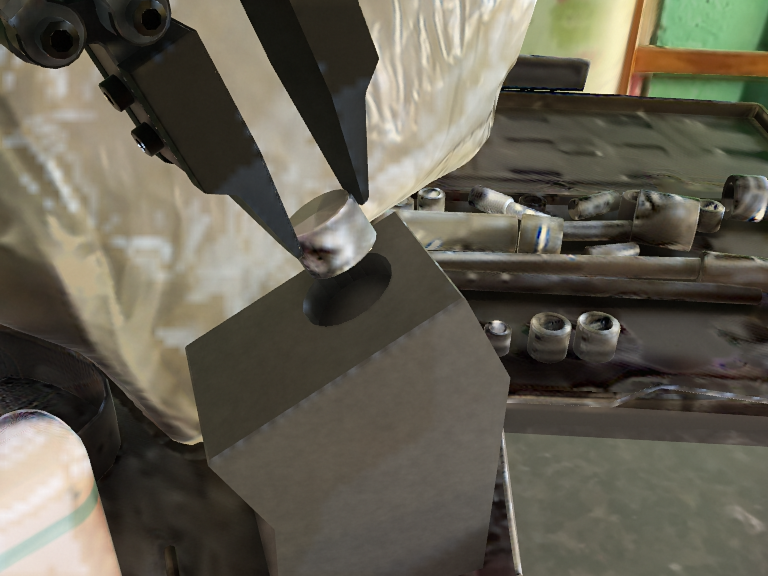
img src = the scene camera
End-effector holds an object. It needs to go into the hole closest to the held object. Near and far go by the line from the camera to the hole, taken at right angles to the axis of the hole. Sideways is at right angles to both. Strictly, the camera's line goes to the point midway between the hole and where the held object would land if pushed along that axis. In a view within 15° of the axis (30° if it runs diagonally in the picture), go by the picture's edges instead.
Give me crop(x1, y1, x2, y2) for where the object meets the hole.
crop(230, 160, 450, 380)
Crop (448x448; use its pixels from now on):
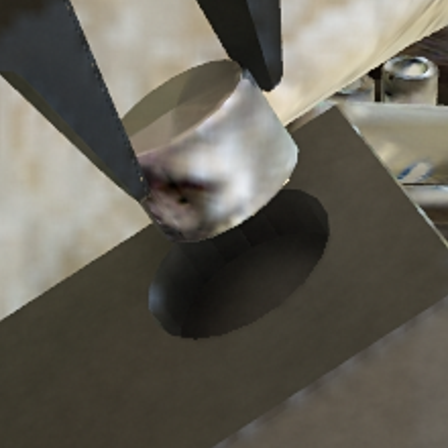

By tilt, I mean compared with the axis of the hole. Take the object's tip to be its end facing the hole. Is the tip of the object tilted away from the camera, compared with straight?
No

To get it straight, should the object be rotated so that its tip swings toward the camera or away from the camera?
Away from the camera

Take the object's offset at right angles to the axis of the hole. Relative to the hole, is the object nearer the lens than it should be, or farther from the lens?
Farther

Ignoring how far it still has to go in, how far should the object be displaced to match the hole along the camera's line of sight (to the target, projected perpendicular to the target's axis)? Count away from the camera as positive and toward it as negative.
-4.9 mm
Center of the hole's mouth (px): (237, 260)
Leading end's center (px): (230, 192)
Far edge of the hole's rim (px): (207, 214)
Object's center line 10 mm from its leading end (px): (183, 122)
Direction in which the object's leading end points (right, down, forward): [0.48, 0.74, 0.47]
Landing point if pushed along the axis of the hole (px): (250, 222)
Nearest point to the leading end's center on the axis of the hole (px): (216, 230)
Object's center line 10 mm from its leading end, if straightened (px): (186, 127)
